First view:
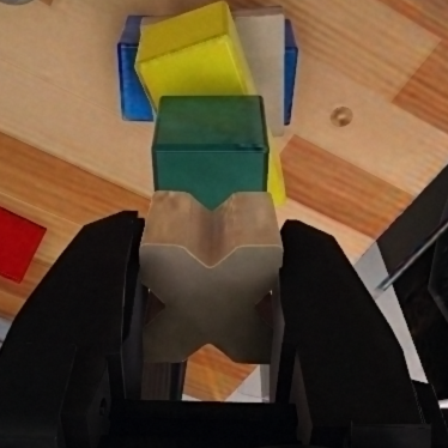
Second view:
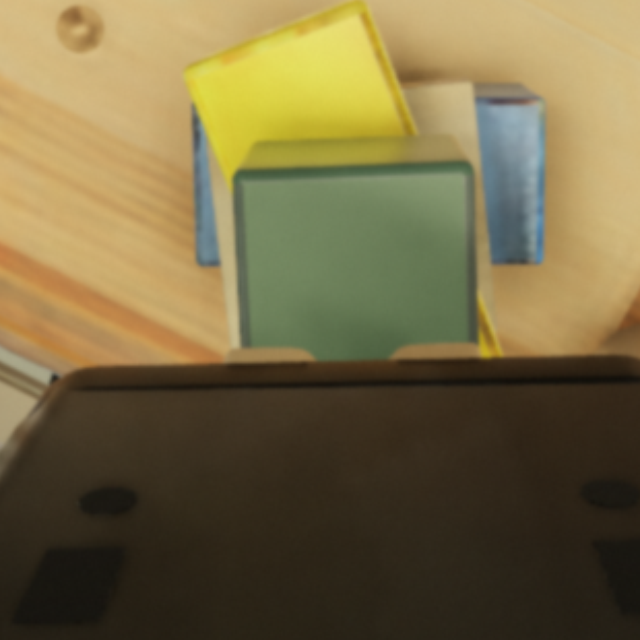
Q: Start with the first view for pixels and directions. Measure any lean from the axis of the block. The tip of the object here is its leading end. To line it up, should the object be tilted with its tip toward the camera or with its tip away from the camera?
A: Tilt it 13° with its tip toward the camera.
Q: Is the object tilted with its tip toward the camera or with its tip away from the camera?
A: It's tilted 13° with its tip away from the camera.
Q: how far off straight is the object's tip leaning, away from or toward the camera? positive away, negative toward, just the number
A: +13°
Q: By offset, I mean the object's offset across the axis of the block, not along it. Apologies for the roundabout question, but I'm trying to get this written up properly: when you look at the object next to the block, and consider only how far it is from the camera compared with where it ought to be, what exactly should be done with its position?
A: Move it farther from the camera
